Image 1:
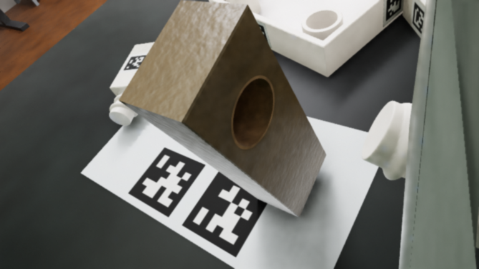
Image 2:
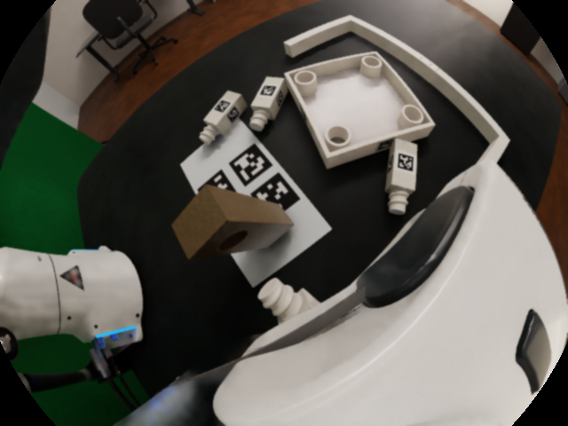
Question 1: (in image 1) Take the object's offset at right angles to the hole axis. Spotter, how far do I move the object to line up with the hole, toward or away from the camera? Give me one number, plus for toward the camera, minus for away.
-1.7 mm

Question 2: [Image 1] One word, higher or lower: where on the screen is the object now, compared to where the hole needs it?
higher

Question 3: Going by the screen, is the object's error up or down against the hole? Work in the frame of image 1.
The error is up on the screen.

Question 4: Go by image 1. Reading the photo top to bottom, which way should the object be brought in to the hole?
Toward the bottom

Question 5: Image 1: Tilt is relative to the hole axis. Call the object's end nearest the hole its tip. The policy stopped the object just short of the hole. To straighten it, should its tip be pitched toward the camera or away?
Its tip should be pitched away from the camera.

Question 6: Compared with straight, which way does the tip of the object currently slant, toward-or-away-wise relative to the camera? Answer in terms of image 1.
Toward the camera

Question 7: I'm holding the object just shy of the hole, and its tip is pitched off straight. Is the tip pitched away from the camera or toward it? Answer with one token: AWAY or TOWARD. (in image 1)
TOWARD

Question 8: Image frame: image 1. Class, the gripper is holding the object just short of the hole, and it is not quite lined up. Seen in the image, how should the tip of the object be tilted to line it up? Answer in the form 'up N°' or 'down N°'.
down 8.7°

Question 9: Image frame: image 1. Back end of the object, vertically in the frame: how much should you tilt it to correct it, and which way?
8.7°, up
